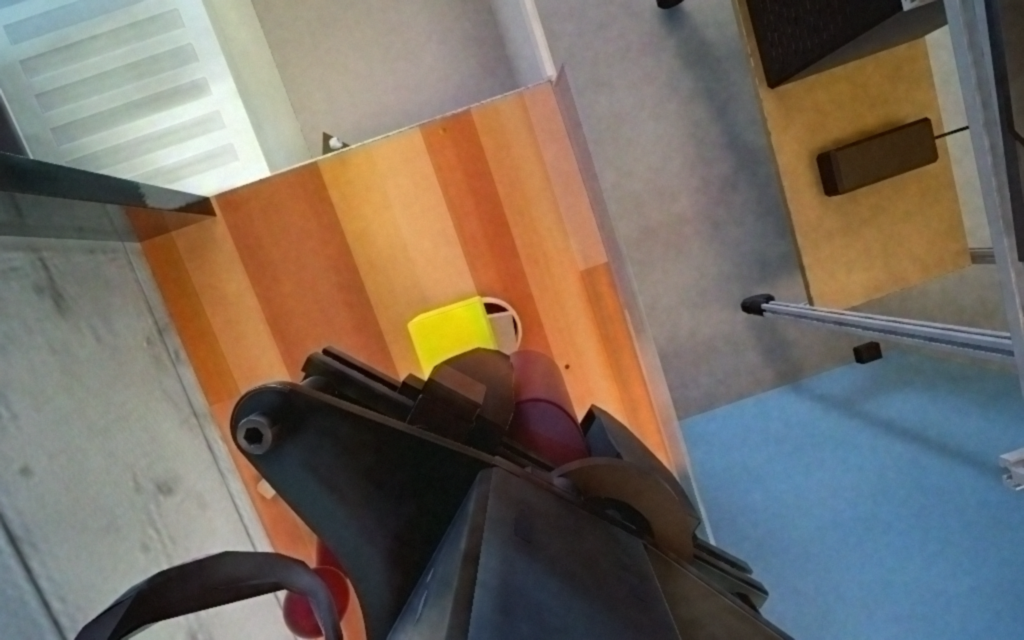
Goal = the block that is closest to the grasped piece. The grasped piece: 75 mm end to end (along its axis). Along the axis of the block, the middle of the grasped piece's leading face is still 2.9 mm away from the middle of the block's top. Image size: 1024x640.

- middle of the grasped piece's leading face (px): (527, 383)
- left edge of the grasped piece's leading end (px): (491, 383)
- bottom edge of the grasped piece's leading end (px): (527, 418)
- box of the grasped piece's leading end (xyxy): [491, 348, 563, 418]
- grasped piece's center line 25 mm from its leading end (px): (528, 404)
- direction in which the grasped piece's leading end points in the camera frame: [0.02, -0.13, 0.99]
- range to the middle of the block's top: 18.2 cm
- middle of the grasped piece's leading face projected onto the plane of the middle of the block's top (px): (526, 381)
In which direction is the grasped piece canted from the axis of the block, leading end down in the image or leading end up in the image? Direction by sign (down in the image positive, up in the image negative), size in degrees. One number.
-1
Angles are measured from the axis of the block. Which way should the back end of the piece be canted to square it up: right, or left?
It should be canted right.
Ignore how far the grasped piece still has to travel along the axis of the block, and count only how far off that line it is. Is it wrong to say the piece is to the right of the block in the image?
No
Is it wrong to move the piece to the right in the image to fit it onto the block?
Yes
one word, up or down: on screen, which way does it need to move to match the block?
down
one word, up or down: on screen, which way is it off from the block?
up
